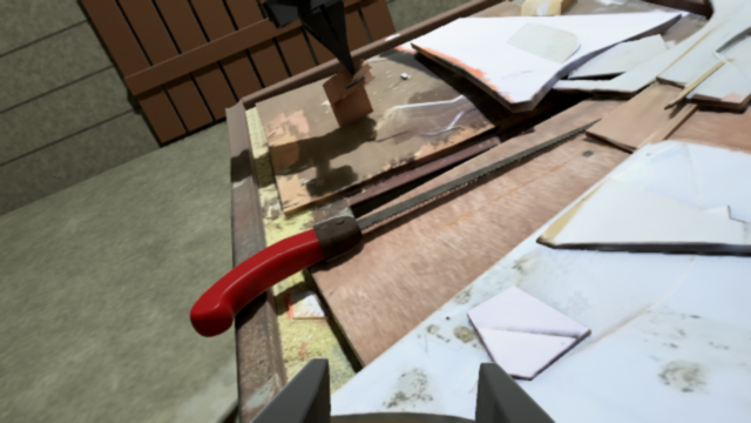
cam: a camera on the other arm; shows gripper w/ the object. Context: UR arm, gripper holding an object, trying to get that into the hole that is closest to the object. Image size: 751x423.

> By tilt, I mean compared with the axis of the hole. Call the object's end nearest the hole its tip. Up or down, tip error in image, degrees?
Down 10.5°
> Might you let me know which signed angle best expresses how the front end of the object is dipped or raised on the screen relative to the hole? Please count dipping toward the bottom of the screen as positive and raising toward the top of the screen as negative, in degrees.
+10.5°
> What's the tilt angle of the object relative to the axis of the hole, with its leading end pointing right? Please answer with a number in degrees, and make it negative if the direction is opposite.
4.3
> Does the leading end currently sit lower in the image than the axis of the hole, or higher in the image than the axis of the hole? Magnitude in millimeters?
higher, 6 mm
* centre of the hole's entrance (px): x=354, y=82
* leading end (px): x=358, y=77
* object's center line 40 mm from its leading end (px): x=366, y=62
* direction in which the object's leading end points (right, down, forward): [-0.22, 0.18, 0.96]
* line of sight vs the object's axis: 24.9°
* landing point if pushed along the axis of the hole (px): x=358, y=77
